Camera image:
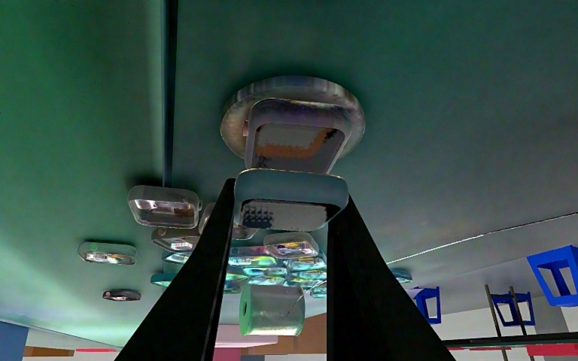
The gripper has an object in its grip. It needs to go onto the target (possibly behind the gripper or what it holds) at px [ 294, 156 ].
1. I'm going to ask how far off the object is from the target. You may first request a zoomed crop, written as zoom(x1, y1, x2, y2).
zoom(110, 40, 330, 260)
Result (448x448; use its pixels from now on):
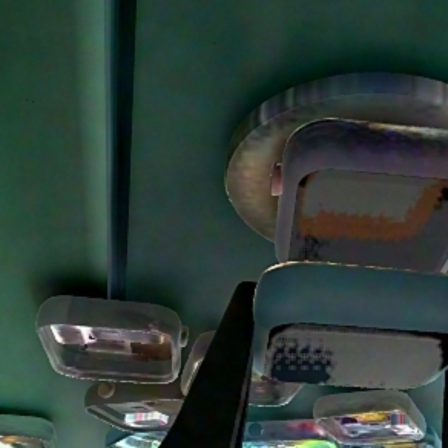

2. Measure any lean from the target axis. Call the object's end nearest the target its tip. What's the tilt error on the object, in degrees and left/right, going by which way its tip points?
2° right

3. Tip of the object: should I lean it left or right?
Left.

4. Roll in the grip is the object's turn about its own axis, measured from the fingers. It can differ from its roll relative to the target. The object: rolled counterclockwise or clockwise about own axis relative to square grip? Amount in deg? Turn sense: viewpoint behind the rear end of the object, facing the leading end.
1 deg clockwise

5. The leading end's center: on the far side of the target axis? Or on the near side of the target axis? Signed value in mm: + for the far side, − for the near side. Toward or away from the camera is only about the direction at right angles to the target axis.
0.2

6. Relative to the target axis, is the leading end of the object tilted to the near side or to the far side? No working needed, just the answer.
near side

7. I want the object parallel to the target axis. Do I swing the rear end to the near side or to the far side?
near side

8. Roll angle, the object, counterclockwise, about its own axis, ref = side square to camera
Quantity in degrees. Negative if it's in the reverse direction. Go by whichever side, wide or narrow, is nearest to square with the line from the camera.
-9

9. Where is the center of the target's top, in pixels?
(376, 237)

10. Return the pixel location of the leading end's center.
(358, 311)

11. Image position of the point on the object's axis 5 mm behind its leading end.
(358, 338)

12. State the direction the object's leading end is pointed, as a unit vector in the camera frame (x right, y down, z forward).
[0.02, -0.93, 0.36]

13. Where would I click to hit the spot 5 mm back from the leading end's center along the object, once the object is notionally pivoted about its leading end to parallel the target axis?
(359, 337)

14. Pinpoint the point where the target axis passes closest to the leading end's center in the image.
(377, 311)

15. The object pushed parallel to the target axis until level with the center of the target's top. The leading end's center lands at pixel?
(358, 238)
